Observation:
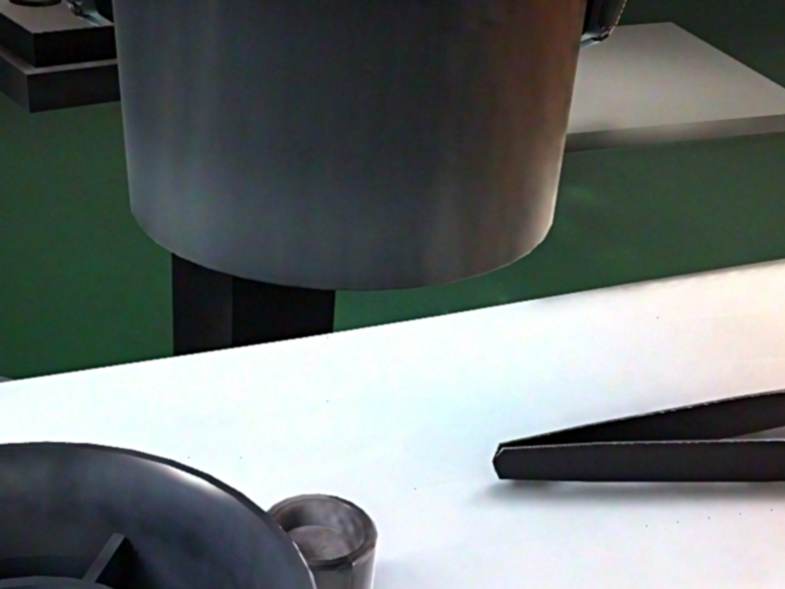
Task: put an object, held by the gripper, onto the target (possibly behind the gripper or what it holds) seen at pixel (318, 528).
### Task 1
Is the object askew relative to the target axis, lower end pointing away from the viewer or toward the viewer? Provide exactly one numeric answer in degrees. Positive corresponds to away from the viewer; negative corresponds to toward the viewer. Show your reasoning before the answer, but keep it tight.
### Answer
If it were straight, the object would be seen about 68° from end-on
It's seen about 68° from end-on
Its tail end leans 68 - 68 = 0°
Final answer: 0
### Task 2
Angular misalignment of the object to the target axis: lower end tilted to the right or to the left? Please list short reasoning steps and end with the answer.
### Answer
Lower end at (342, 198)
20 mm back along its center line: (348, 36)
If it were straight, that would be at (353, 37)
The difference has a component of 5.5 px to the left
At about 8.63 px/mm, that's 5.5 / 8.63 = 0.6 mm
Its tail end leans asin(0.6 / 20) = 2° that way, so its lower end points to the right
Final answer: right
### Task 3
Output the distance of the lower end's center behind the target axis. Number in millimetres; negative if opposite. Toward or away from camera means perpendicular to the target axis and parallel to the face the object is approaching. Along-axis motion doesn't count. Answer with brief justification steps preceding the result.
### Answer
Lower end at (342, 198), target at (318, 528)
Gap along the axis ≈ 51.0 mm
Pushed straight on, it lands at (321, 520)
Its miss has a component of 8.0 px away from the viewer
Scale that way ≈ 4.25 px/mm
Offset = 8.0 / 4.25 = 1.9 mm
Final answer: 1.9
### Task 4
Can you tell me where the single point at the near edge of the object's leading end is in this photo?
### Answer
(336, 291)
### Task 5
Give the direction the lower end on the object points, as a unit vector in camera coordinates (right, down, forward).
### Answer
[-0.04, 0.86, 0.51]
